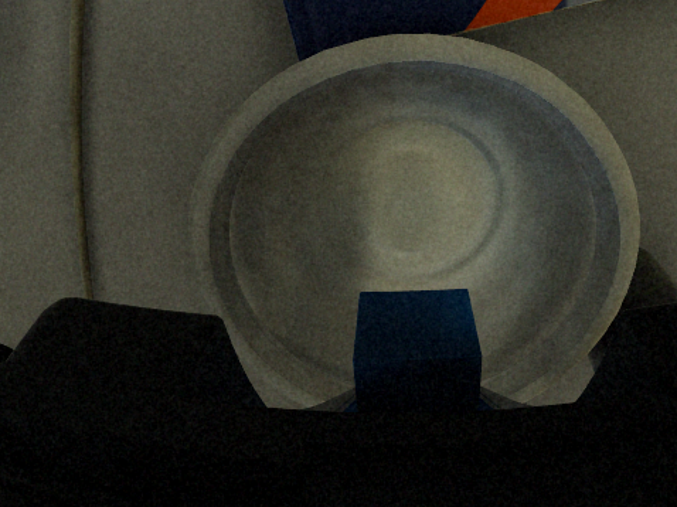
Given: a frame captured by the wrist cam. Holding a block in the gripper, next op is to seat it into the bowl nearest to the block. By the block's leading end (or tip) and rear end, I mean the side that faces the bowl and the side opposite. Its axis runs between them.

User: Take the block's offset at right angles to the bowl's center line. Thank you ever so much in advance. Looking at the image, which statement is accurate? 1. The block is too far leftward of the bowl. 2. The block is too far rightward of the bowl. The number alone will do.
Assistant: 1
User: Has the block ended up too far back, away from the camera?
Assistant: Yes
